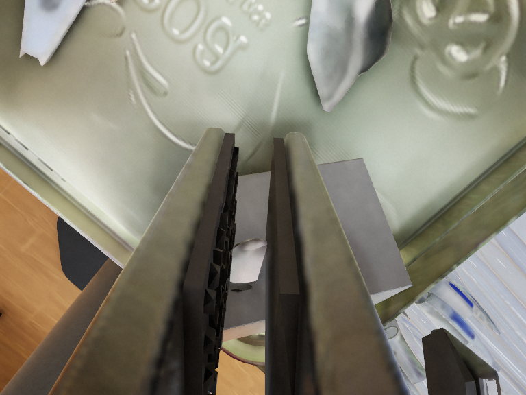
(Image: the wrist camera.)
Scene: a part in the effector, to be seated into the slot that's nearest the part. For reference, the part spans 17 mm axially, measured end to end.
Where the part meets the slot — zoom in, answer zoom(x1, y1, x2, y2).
zoom(150, 220, 300, 370)
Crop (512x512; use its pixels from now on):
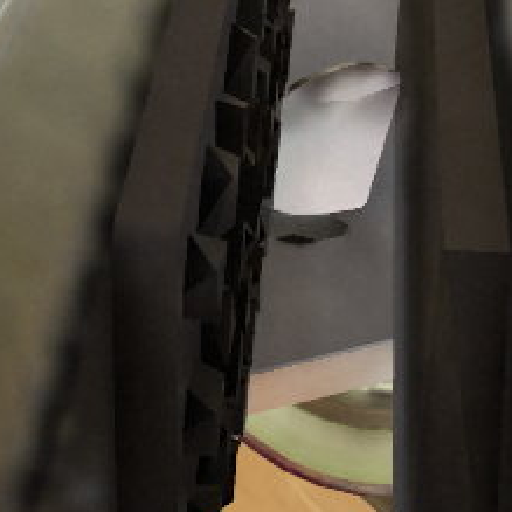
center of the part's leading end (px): x=309, y=207
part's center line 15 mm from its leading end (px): x=345, y=87
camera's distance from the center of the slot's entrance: 13.0 cm
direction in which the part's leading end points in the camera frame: [-0.18, 0.62, 0.76]
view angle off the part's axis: 29°
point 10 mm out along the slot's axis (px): x=314, y=196
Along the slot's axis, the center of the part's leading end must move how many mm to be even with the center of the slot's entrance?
Unclear from nearly end-on: about 21 to 35 mm. A side view would help.
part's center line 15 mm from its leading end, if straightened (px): x=338, y=142
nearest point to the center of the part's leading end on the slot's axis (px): x=348, y=121
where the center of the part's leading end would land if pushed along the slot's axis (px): x=270, y=296
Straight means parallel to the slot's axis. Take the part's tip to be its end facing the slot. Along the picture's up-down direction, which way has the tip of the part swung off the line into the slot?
Downward
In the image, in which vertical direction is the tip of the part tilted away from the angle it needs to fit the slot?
Down
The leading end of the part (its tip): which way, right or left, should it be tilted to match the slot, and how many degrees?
Right, 2°
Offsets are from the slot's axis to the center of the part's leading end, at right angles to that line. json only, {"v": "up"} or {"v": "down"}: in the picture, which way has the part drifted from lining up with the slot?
{"v": "down"}
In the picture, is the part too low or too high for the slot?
It's too low in the picture.
